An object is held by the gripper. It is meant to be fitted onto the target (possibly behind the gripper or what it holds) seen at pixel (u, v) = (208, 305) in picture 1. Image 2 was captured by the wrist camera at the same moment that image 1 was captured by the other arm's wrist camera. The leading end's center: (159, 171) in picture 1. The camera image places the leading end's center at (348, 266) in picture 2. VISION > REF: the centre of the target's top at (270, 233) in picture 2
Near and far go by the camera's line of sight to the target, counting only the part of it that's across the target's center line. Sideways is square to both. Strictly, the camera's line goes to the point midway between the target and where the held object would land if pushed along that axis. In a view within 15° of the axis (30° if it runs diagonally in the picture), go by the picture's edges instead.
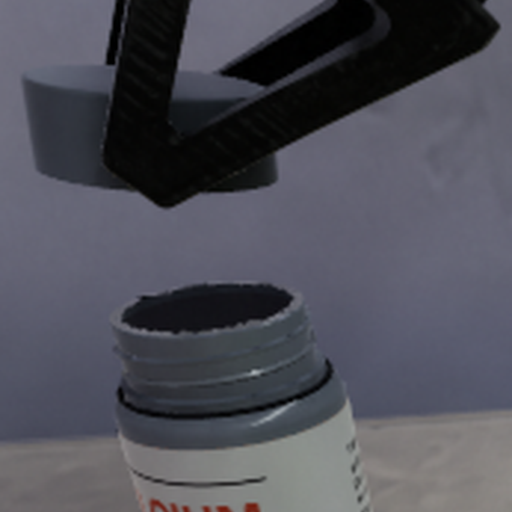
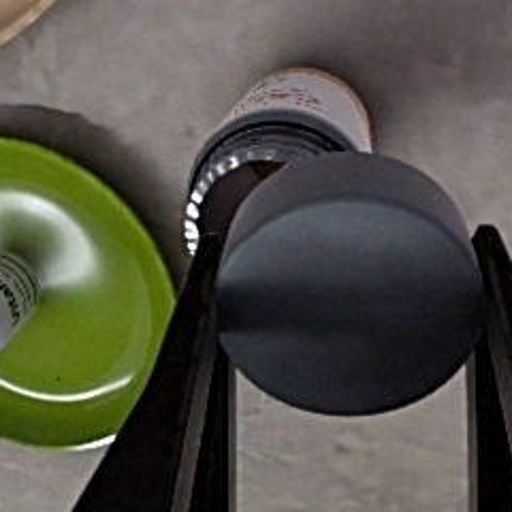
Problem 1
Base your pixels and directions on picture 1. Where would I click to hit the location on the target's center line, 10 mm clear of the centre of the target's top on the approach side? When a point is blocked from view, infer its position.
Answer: (196, 259)
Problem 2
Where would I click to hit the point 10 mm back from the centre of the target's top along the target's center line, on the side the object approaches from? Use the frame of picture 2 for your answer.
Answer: (264, 250)
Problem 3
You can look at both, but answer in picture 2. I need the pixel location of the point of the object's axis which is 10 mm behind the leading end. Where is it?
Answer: (349, 294)
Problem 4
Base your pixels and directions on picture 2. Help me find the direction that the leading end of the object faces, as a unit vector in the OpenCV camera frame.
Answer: [0.06, -0.52, 0.85]
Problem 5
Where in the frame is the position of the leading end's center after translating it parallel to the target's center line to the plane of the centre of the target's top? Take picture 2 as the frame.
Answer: (349, 222)
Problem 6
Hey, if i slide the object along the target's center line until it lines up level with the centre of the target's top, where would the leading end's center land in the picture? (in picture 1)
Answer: (190, 285)
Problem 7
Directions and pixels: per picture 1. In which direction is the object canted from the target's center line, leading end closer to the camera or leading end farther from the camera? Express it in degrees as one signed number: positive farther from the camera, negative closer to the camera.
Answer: -1
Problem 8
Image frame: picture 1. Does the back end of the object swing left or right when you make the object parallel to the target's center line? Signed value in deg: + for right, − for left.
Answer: -8
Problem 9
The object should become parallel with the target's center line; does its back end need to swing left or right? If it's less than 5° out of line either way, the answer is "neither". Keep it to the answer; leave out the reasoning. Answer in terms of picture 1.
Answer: left
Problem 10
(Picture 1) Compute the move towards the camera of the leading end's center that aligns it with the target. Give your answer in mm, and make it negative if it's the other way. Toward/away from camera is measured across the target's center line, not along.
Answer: 18.7
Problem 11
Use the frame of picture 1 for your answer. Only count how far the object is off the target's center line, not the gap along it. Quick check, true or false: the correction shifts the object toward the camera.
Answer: True
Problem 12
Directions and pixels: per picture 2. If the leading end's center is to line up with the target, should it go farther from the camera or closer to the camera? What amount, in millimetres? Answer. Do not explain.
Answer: 6.2 mm farther
